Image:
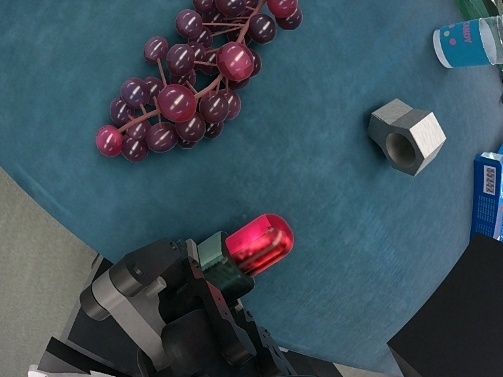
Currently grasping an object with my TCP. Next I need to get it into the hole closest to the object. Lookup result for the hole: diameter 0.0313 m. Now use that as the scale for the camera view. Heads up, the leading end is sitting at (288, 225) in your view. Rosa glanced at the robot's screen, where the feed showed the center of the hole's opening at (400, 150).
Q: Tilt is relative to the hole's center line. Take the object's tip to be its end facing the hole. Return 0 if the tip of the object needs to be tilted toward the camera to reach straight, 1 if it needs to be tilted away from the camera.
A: 1
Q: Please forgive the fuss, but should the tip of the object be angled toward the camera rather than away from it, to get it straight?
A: No
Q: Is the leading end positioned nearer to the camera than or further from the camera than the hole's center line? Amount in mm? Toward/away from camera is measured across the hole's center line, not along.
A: 2 mm nearer
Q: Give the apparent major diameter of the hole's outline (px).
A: 39
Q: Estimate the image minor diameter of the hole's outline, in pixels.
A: 24
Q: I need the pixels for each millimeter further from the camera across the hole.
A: 0.8
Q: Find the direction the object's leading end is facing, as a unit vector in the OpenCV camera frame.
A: [0.82, -0.57, -0.07]
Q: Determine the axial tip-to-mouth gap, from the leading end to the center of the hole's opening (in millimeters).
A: 111
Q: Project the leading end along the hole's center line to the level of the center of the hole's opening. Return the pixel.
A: (399, 146)
